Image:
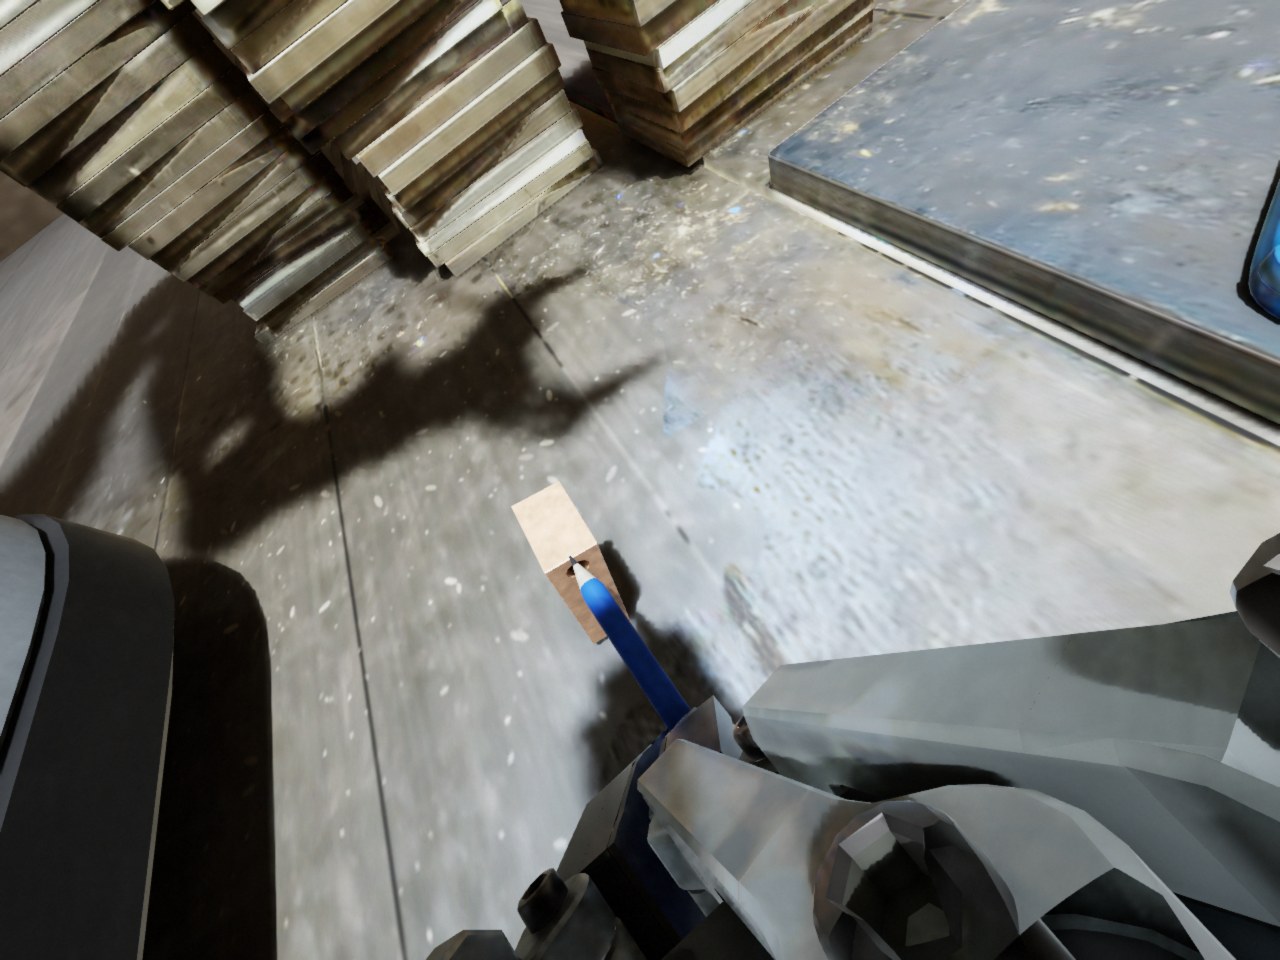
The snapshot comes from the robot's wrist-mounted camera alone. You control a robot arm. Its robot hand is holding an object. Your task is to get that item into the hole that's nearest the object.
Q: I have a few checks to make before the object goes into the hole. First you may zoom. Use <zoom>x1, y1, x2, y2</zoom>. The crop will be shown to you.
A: <zoom>530, 500, 680, 650</zoom>
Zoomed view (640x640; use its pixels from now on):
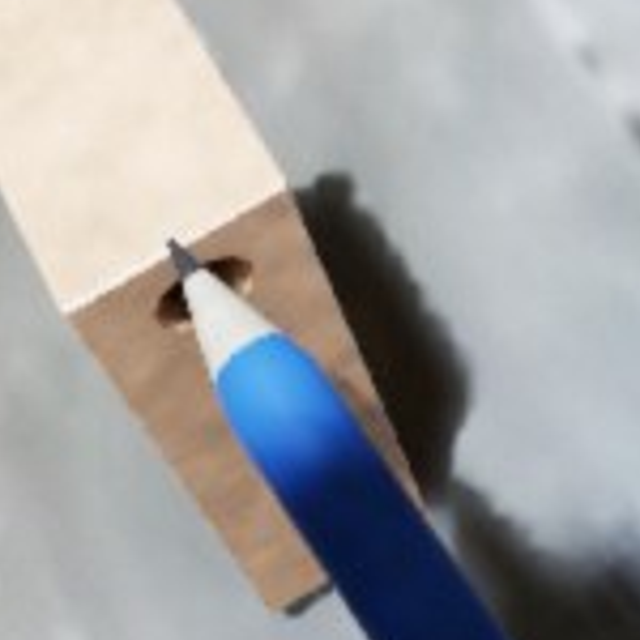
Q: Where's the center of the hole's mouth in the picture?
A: x=206, y=294
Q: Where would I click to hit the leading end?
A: x=169, y=241
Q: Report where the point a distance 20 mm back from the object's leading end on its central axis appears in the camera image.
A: x=311, y=450
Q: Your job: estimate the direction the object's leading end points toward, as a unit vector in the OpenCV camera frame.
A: [-0.57, -0.63, 0.53]
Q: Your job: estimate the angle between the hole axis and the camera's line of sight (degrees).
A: 60.0
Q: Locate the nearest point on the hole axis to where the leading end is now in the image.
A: x=206, y=295
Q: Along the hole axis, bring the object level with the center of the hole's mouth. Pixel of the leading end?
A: x=168, y=239
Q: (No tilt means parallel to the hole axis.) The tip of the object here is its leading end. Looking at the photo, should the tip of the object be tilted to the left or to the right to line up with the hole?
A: To the right.
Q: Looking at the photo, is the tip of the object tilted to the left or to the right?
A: To the left.
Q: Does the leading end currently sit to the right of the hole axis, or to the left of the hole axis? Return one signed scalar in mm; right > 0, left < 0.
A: -0.4
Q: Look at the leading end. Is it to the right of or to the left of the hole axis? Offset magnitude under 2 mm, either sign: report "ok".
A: ok
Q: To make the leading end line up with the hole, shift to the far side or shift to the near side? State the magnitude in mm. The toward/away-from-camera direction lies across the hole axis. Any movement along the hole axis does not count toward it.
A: 9.7 mm to the far side
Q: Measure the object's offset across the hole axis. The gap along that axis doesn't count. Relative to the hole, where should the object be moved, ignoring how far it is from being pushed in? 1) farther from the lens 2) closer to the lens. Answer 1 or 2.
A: 1
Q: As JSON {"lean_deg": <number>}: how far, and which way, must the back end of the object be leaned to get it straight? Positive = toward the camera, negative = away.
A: {"lean_deg": 2.0}
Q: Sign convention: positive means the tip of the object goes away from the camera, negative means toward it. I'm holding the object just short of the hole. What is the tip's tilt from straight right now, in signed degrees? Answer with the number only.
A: -2.0
